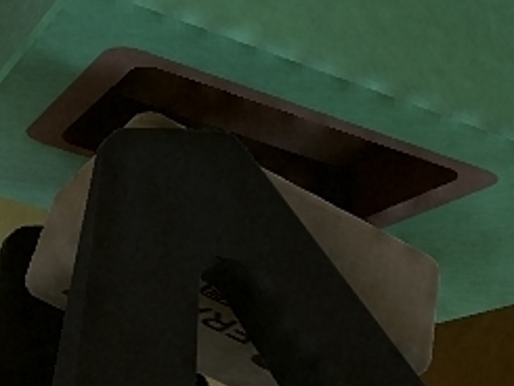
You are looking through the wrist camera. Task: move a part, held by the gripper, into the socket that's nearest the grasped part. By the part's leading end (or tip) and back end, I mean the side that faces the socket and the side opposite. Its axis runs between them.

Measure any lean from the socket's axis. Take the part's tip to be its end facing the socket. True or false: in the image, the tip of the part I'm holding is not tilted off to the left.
True
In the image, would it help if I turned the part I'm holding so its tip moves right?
No
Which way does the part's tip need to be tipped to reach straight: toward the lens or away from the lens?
Toward the lens, by 12°.
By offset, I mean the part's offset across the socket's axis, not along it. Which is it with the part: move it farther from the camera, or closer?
Move it closer to the camera, 3.0 mm.
